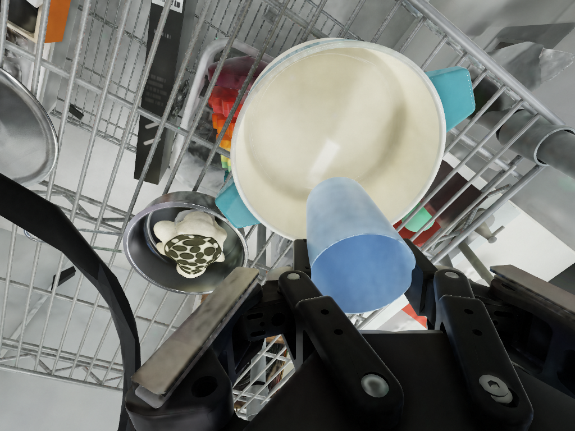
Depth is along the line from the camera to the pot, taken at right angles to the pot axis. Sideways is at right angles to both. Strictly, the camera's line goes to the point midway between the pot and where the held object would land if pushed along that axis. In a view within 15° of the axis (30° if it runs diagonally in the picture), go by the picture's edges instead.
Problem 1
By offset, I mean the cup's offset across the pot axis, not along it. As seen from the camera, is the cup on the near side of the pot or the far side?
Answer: far
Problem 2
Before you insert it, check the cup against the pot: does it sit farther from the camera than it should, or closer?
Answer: Farther
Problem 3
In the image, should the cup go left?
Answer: No
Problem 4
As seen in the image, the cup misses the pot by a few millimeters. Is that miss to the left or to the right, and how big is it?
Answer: To the left, 9.8 mm
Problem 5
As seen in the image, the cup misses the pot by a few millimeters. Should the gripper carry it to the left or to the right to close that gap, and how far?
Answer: To the right, 9.8 mm
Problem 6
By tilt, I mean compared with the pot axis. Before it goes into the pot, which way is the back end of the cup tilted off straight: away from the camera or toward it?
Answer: The back end is tilted 2° toward the camera.
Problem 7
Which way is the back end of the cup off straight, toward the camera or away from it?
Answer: Toward the camera, by 2°.
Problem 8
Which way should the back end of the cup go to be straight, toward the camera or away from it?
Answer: Away from the camera, by 2°.
